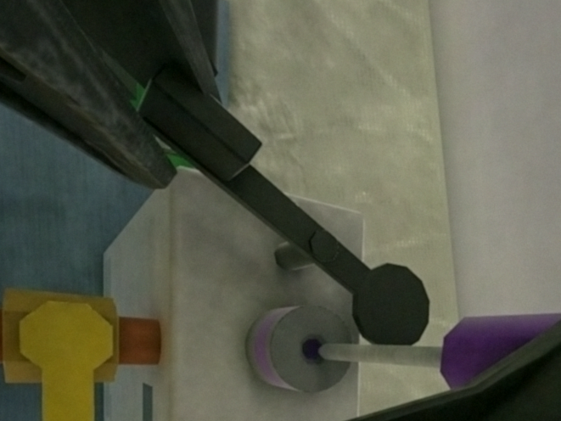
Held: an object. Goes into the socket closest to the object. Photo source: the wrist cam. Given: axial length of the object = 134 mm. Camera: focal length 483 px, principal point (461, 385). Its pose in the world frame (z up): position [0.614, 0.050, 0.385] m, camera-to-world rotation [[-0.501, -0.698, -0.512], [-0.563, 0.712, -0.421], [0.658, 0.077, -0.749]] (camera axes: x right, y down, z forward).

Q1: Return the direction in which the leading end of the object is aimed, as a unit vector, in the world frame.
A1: [0.01, 0.01, -1.00]

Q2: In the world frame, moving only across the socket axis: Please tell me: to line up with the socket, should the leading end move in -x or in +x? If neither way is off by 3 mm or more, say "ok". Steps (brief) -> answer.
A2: Move down in the image ≈ -0.5 mm, along [-0.70, 0.72, 0.00]
Move away from the camera ≈ -2.2 mm, along [-0.72, -0.70, 0.00]
x: -0.5 × -0.7 + -2.2 × -0.72 = 1.9 mm
=> ok

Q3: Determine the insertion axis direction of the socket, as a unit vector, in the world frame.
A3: [0.00, 0.00, -1.00]

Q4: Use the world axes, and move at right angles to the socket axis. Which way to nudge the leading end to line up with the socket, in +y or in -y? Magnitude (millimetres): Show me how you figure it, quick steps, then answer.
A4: Move down in the image ≈ -0.5 mm, along [-0.70, 0.72, 0.00]
Move away from the camera ≈ -2.2 mm, along [-0.72, -0.70, 0.00]
y: -0.5 × 0.72 + -2.2 × -0.7 = 1.2 mm
=> 1.2 mm +y

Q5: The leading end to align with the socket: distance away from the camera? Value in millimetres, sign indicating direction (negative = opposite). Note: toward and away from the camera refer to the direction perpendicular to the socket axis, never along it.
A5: -2.2

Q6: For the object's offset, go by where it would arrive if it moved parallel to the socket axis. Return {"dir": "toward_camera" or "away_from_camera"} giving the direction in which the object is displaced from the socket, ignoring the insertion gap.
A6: {"dir": "away_from_camera"}

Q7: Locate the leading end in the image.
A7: (321, 351)

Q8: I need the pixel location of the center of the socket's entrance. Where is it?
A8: (314, 349)

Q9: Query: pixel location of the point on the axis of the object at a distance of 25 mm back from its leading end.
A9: (361, 353)

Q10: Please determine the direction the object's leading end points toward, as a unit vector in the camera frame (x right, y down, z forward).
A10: [-0.67, -0.08, 0.74]

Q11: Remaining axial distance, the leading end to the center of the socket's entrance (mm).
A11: 0.9 mm

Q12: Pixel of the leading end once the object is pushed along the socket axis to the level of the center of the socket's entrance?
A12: (320, 351)

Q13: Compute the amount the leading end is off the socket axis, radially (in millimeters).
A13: 2.3

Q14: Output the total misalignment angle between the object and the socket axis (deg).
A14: 1
